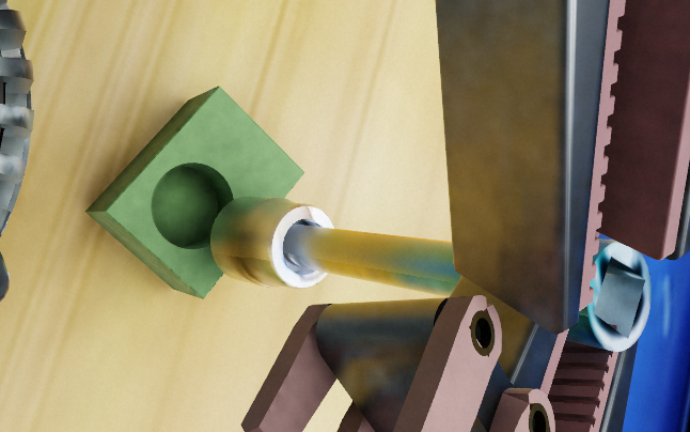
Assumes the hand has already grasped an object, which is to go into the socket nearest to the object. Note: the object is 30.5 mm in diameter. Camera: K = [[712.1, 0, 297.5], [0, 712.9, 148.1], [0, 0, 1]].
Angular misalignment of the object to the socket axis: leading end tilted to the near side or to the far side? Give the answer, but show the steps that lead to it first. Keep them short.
If it were straight, the object would be seen about 22° from end-on
It's seen about 32° from end-on
Its rear end leans 32 - 22 = 10° to the far side, so its leading end points to the near side
Final answer: near side
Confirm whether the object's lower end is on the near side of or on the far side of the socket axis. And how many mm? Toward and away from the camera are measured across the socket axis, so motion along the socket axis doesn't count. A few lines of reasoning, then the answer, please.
Leading end at [246, 238], socket at [193, 205]
Gap along the axis ≈ 12.1 mm
Pushed straight in, it lands at [234, 237]
Its miss has a component of 41.7 px to the far side
Scale that way ≈ 2.53 px/mm
Offset = 41.7 / 2.53 = 16.5 mm
Final answer: 16.5 mm to the far side
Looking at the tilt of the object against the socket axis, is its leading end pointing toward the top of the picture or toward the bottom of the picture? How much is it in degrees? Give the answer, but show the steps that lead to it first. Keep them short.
Leading end at [246, 238]
50 mm back along its center line: [332, 250]
If it were straight, that would be at [309, 243]
The difference has a component of 7.0 px toward the bottom of the picture
At about 3.33 px/mm, that's 7.0 / 3.33 = 2.1 mm
Its rear end leans asin(2.1 / 50) = 2° that way, so its leading end points toward the top of the picture
Final answer: 2 deg up
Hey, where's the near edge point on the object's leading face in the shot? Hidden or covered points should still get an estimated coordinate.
[209, 237]
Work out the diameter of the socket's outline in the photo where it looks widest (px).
87
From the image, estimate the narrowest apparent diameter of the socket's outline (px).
82
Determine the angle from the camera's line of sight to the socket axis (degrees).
18
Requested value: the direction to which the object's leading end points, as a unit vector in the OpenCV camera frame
[-0.59, 0.03, 0.81]
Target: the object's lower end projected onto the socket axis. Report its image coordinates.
[204, 205]
